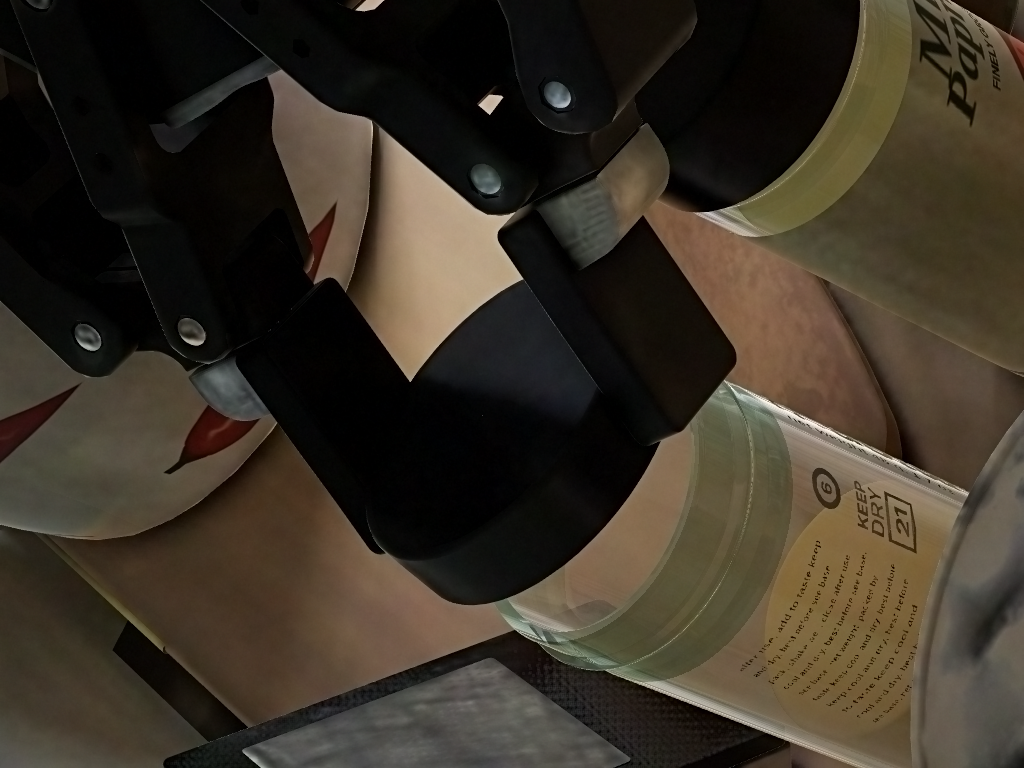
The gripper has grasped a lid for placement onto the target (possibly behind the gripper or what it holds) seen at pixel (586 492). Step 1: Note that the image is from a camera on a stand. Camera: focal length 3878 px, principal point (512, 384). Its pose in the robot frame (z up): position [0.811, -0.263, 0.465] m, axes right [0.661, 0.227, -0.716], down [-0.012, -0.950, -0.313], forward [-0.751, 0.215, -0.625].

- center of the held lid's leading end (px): (546, 455)
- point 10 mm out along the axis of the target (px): (537, 471)
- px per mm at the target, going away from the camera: 4.5
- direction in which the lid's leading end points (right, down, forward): [0.68, 0.55, 0.48]
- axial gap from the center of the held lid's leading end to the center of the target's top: 8 mm
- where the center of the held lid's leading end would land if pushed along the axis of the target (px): (584, 471)
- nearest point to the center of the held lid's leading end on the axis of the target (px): (547, 476)

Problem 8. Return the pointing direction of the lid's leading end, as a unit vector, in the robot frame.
[0.08, -0.27, -0.96]

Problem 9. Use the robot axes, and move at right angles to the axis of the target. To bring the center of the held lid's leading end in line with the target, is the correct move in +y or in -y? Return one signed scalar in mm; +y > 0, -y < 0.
-3

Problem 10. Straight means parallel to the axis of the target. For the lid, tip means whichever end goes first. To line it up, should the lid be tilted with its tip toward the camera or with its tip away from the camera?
Tilt it 8.8° with its tip away from the camera.

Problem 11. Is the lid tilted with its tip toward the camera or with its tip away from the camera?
It's tilted 8.8° with its tip toward the camera.

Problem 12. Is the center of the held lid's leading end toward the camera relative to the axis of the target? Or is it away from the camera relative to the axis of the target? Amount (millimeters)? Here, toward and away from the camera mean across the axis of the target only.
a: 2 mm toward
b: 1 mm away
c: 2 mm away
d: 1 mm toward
c

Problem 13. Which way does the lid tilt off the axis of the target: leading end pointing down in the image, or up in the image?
down

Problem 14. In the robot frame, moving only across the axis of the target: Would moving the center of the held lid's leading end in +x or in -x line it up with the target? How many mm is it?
+x, 1 mm

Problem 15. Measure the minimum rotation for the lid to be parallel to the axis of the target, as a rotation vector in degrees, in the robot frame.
[15, 5, 0]
